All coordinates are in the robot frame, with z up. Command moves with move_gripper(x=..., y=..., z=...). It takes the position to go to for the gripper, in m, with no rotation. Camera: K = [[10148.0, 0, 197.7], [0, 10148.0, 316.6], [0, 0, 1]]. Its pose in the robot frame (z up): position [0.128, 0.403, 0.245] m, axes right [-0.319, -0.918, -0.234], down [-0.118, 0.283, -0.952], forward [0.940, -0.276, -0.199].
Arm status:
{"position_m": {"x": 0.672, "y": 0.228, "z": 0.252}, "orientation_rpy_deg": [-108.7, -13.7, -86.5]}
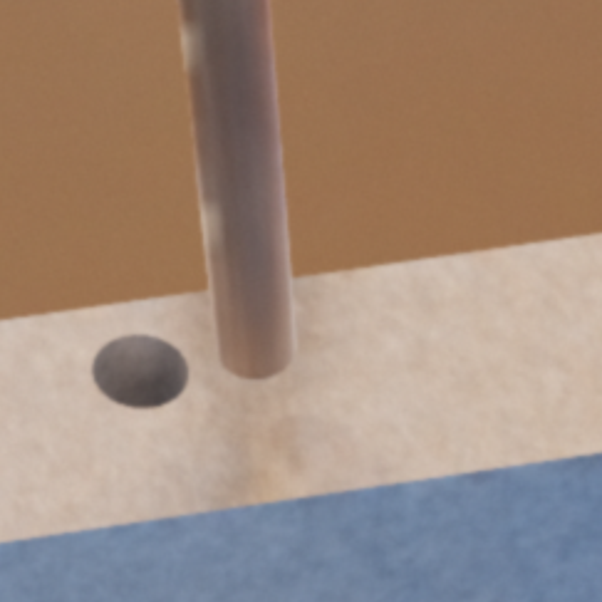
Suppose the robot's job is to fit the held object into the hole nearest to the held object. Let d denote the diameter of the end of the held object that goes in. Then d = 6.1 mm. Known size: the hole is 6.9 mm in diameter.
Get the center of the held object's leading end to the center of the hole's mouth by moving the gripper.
move_gripper(x=0.678, y=0.235, z=0.252)
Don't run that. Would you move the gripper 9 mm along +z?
move_gripper(x=0.672, y=0.228, z=0.261)
